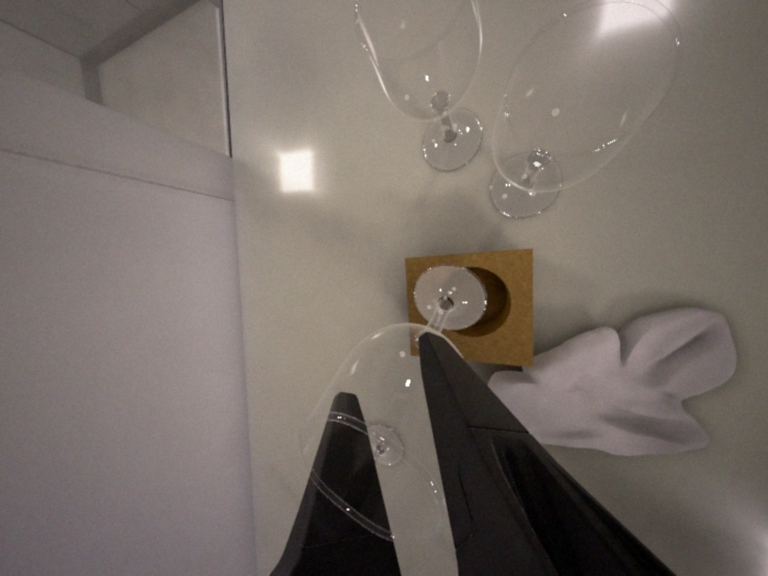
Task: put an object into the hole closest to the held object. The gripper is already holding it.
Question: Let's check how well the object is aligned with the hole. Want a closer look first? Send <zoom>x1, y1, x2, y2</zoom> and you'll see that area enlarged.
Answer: <zoom>200, 156, 620, 576</zoom>
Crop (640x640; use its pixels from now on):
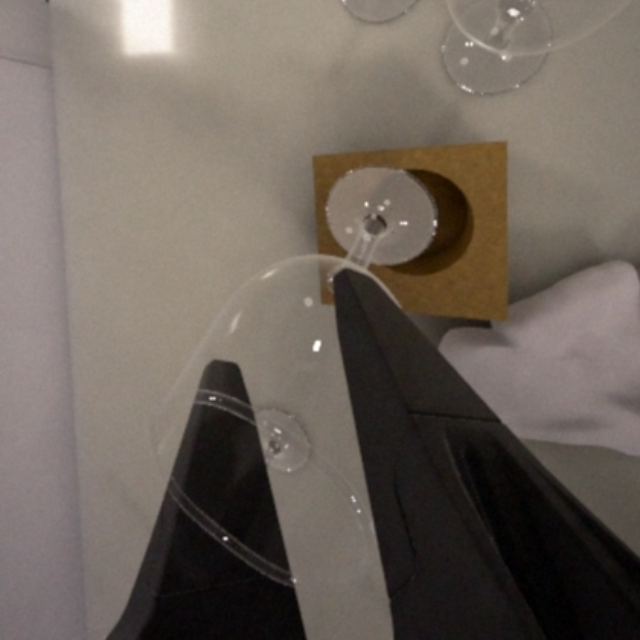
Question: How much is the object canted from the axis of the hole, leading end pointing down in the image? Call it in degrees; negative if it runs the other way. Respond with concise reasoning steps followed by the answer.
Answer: Leading end at [378, 215]
50 mm back along its center line: [355, 265]
If it were straight, that would be at [360, 236]
The difference has a component of 31.0 px down in the image
At about 2.45 px/mm, that's 31.0 / 2.45 = 12.7 mm
Its rear end leans asin(12.7 / 50) = 15° that way, so its leading end points up in the image
So: -15
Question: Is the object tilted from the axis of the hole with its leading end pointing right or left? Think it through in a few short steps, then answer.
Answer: Leading end at [378, 215]
50 mm back along its center line: [355, 265]
If it were straight, that would be at [360, 236]
The difference has a component of 4.9 px left
At about 2.54 px/mm, that's 4.9 / 2.54 = 1.9 mm
Its rear end leans asin(1.9 / 50) = 2° that way, so its leading end points right
So: Right
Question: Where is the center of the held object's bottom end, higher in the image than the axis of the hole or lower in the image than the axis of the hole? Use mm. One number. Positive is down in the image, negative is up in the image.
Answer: -4.6
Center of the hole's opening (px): [413, 223]
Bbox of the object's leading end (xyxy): [326, 163, 437, 262]
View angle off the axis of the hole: 11°
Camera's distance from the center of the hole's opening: 20.4 cm
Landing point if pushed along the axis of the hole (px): [381, 212]
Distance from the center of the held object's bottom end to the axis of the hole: 17.1 mm
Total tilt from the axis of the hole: 15°
